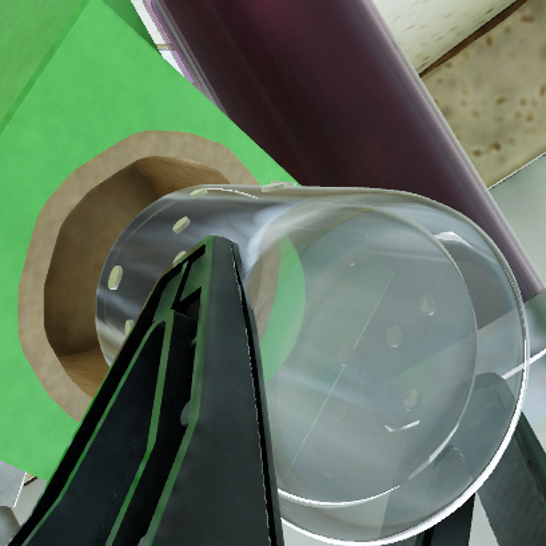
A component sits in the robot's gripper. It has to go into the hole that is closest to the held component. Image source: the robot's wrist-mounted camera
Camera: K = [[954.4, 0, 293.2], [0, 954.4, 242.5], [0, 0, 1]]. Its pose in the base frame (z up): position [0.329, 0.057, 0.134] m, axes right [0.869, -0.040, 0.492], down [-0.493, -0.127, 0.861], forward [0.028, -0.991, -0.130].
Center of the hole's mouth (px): [161, 284]
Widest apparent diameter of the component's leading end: 234 px
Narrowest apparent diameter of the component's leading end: 211 px
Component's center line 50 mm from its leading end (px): [349, 356]
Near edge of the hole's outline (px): [52, 243]
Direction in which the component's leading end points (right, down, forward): [-0.47, -0.10, 0.88]
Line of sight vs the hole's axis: 36 degrees
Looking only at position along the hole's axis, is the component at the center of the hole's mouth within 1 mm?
No
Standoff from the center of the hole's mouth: 15 mm
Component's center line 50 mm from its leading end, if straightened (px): [410, 378]
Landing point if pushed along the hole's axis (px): [161, 284]
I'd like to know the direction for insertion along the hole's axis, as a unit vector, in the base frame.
[-0.46, -0.68, -0.57]
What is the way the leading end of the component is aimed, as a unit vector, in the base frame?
[-0.34, -0.84, -0.43]
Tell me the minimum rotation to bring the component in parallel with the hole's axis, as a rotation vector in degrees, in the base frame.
[11, 0, -9]
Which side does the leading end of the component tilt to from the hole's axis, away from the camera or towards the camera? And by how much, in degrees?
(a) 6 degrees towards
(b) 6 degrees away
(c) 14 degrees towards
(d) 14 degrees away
d
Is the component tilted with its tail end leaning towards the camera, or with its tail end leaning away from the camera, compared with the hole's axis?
Towards
